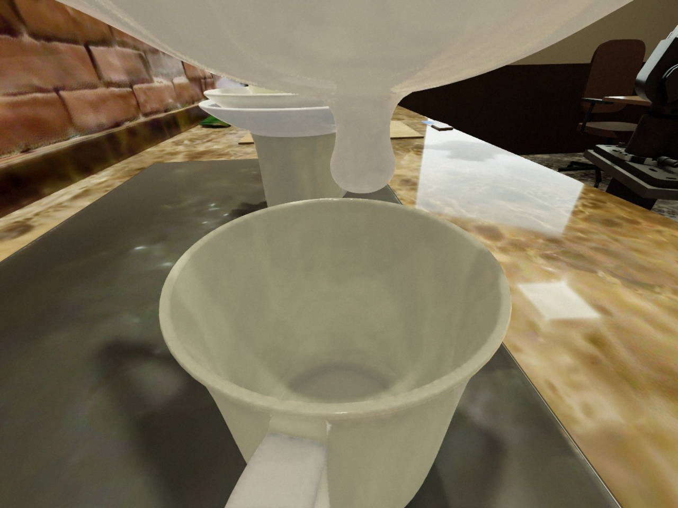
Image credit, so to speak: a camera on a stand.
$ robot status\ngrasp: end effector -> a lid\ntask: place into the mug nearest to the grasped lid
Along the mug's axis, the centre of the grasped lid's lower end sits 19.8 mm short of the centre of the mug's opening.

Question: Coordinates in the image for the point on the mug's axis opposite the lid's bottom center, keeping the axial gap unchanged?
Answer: [332, 188]
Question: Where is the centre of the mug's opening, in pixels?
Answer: [334, 256]
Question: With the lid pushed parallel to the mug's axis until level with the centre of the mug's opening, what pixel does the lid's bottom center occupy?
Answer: [360, 258]
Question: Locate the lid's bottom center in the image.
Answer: [362, 189]
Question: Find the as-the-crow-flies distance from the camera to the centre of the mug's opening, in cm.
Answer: 8.0 cm
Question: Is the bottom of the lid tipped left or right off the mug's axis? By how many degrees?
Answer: Right, 1.2°
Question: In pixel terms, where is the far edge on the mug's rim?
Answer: [338, 199]
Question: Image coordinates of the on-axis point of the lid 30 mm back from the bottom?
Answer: [363, 30]
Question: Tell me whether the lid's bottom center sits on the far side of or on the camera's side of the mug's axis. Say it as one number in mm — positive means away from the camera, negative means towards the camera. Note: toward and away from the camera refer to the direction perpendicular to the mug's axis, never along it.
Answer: -1
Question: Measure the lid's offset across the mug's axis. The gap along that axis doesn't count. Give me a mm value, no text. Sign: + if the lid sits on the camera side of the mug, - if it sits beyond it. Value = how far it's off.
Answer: 1
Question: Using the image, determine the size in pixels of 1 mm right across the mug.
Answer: 3.6
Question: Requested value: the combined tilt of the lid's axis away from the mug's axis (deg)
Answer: 1.3°
